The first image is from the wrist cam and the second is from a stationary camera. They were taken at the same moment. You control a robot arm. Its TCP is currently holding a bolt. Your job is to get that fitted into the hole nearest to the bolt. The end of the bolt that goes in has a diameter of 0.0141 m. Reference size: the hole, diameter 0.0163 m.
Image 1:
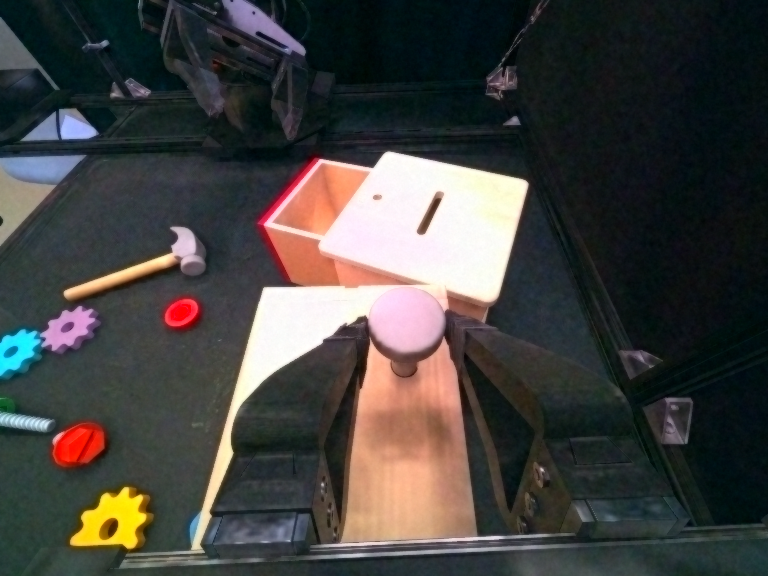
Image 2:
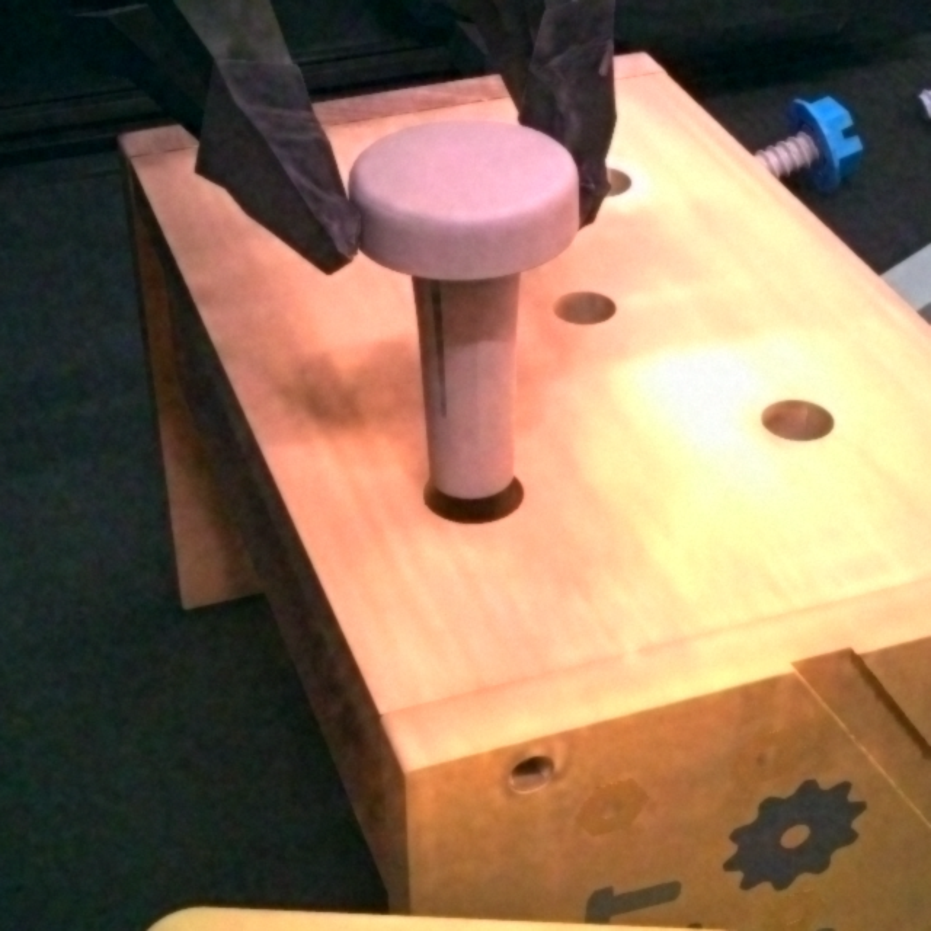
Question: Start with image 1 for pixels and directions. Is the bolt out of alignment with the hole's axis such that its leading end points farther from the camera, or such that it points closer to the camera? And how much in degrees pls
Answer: farther, 1°
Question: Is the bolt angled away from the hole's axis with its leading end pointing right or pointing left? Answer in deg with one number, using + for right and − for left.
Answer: -1
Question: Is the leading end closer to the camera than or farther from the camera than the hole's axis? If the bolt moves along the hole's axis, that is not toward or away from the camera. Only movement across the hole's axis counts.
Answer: closer
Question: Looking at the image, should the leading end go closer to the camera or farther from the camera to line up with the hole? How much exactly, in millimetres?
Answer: farther, 1.7 mm
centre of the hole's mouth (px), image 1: (404, 363)
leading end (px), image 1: (404, 364)
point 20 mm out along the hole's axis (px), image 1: (404, 349)
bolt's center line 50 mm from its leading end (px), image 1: (406, 323)
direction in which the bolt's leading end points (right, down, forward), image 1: [0.03, 0.56, 0.82]
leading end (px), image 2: (471, 475)
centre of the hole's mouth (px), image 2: (473, 492)
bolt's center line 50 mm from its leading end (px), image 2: (463, 200)
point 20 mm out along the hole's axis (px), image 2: (472, 390)
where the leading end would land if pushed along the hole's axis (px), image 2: (472, 486)
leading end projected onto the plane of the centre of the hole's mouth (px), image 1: (404, 366)
